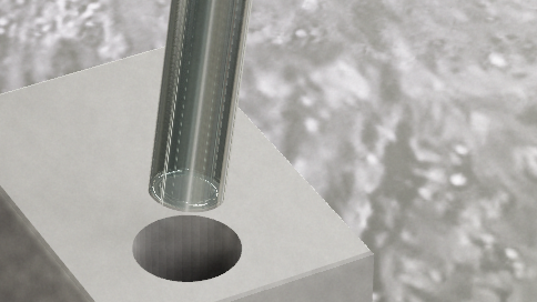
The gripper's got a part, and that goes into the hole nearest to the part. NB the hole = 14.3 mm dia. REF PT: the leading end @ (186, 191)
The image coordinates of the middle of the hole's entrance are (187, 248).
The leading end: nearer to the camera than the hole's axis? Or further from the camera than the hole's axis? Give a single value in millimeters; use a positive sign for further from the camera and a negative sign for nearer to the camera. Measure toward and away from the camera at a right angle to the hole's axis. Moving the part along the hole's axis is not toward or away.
+4
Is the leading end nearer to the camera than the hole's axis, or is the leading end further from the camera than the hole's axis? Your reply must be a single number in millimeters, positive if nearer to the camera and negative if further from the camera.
-4
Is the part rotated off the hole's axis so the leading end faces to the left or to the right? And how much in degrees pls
6.3 degrees left
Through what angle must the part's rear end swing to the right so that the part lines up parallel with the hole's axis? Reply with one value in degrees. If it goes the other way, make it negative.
-6.3
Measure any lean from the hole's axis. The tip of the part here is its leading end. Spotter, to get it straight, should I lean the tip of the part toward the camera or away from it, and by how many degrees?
Away from the camera, 5.3°
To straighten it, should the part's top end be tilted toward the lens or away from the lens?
Toward the lens, 5.3 degrees.
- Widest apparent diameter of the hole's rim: 110 px
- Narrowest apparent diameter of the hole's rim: 67 px
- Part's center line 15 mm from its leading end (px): (199, 92)
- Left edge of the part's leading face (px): (147, 187)
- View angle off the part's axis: 58.8 degrees
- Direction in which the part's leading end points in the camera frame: [-0.15, 0.83, 0.53]
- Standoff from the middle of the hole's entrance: 6 mm
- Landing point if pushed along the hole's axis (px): (186, 230)
